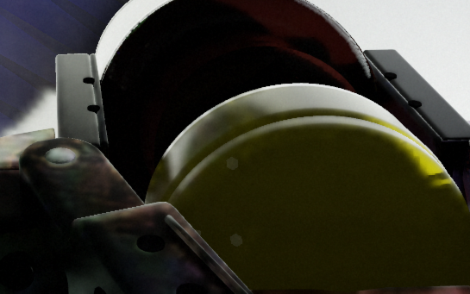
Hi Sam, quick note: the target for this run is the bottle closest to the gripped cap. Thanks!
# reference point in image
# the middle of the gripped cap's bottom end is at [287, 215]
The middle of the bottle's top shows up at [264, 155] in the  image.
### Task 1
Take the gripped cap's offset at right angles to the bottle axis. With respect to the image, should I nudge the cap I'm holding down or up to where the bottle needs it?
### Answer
up

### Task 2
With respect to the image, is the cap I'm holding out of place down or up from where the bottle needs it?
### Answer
down

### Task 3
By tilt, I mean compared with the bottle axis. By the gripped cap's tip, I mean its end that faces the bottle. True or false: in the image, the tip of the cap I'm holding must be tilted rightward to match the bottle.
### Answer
True

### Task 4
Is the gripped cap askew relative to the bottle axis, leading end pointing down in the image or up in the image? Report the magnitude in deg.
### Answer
up, 16 degrees
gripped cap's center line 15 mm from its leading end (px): [318, 281]
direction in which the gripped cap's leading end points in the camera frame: [0.00, -0.32, 0.95]
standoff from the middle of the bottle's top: 8.5 mm
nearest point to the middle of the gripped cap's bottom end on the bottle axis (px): [276, 168]
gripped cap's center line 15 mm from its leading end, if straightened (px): [313, 249]
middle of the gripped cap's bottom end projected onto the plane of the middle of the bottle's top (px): [274, 200]
